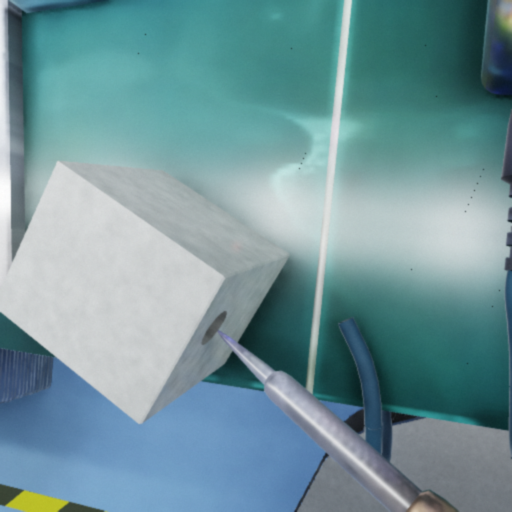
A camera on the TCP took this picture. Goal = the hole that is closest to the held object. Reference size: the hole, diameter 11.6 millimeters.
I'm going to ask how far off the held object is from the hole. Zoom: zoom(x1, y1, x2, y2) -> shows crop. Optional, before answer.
zoom(180, 280, 300, 400)
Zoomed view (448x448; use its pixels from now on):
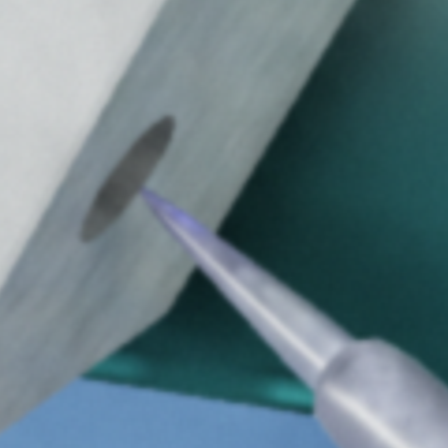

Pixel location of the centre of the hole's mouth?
[128, 179]

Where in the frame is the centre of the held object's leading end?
[141, 190]

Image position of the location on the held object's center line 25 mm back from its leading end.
[379, 405]

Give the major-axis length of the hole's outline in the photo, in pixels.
155 px

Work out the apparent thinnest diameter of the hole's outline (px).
34 px

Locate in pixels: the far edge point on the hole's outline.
[141, 188]

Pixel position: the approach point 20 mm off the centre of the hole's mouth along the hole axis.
[342, 335]

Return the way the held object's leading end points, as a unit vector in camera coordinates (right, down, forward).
[-0.70, -0.54, 0.47]

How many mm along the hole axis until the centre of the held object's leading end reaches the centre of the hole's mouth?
1.3 mm

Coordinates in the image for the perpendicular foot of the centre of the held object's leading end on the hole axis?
[142, 189]

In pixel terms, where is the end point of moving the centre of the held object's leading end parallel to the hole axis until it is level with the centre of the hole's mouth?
[128, 180]

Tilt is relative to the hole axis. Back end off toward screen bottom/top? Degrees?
Toward screen bottom, 5°

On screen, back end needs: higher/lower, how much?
Higher, 5°

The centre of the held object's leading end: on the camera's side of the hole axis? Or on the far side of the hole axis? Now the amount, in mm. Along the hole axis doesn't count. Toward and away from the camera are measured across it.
far side, 0.2 mm

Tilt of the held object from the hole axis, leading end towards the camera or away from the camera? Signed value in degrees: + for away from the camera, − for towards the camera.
14
